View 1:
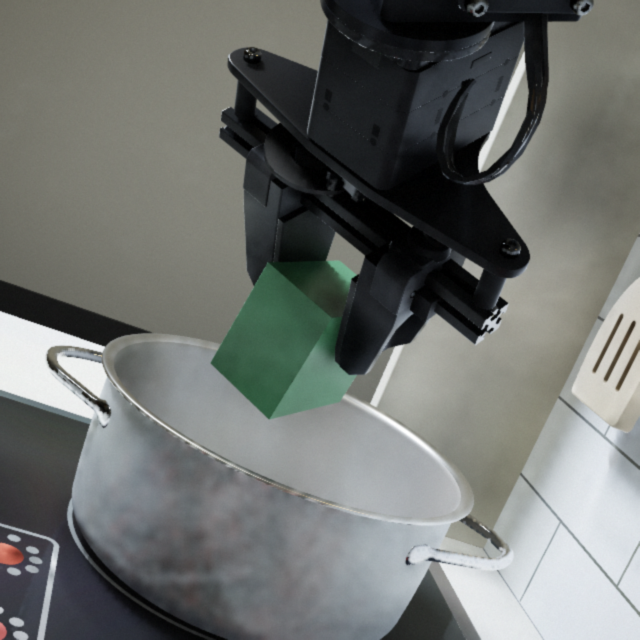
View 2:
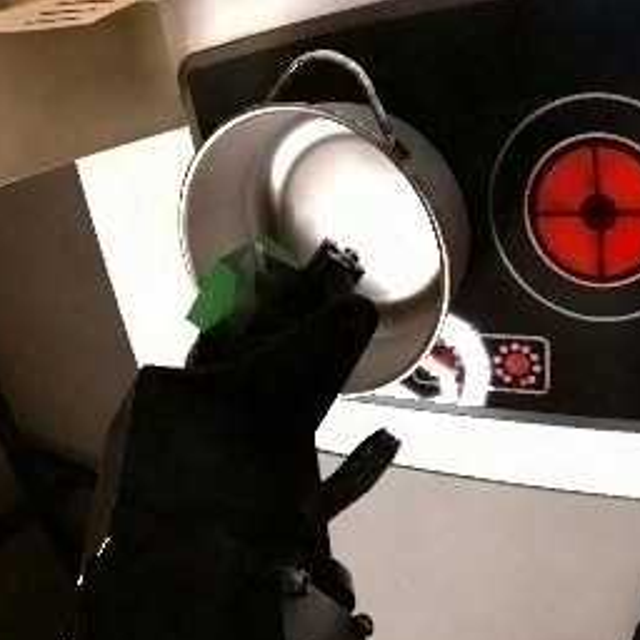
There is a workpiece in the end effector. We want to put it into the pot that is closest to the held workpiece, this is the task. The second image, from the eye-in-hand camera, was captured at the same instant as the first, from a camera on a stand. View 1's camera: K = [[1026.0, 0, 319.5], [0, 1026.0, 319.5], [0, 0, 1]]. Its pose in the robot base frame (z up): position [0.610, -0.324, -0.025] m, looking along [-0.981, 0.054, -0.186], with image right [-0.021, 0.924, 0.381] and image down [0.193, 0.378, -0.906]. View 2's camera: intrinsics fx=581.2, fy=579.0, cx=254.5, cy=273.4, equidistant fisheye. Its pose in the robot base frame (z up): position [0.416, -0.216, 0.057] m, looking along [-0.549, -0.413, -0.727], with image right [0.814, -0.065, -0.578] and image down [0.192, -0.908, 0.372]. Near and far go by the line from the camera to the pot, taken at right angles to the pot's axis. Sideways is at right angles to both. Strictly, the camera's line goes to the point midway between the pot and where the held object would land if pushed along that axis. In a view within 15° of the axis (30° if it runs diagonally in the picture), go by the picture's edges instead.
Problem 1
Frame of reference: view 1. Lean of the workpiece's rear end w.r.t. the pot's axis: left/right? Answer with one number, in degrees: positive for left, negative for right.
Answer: -8
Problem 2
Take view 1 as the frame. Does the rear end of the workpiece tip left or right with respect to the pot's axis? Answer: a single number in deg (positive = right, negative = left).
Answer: +8
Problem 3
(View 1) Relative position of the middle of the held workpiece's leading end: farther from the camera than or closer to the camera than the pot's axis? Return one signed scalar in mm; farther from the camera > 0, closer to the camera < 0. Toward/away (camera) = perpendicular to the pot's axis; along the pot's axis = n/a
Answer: -1.5
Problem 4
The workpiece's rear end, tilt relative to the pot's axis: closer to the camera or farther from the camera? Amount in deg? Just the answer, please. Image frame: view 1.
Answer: 11° closer
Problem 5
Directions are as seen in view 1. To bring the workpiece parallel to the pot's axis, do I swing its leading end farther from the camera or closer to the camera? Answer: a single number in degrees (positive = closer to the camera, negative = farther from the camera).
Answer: +11
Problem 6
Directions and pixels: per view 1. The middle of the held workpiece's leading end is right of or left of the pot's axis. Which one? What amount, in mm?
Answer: 8.4 mm left
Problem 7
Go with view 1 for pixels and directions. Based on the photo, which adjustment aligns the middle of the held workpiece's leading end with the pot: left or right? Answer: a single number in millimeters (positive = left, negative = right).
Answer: -8.4
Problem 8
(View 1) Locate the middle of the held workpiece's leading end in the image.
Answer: (277, 383)
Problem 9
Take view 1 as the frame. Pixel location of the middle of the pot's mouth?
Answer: (292, 417)
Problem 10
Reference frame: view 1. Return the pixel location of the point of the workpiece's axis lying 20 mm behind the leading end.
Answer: (308, 331)
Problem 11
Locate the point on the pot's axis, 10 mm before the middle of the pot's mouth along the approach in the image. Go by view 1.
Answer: (304, 388)
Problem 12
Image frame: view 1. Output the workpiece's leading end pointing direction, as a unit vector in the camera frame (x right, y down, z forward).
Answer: [-0.49, 0.79, 0.37]
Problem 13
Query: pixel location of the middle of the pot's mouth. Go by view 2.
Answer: (296, 261)
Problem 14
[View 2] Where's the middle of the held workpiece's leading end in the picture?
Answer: (288, 291)
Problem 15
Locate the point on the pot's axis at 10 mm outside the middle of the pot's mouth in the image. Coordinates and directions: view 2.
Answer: (282, 271)
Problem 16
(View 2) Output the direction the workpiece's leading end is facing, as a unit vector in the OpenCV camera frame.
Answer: [0.41, -0.28, 0.87]
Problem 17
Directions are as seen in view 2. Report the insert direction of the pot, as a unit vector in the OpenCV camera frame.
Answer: [0.58, -0.37, 0.73]
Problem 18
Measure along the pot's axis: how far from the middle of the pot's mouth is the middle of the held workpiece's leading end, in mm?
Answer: 8.5 mm
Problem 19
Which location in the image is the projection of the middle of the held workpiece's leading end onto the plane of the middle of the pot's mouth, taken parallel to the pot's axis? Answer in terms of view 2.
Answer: (299, 282)
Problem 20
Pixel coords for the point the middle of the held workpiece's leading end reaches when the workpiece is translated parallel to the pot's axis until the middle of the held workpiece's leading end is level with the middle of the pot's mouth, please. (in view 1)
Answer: (266, 408)
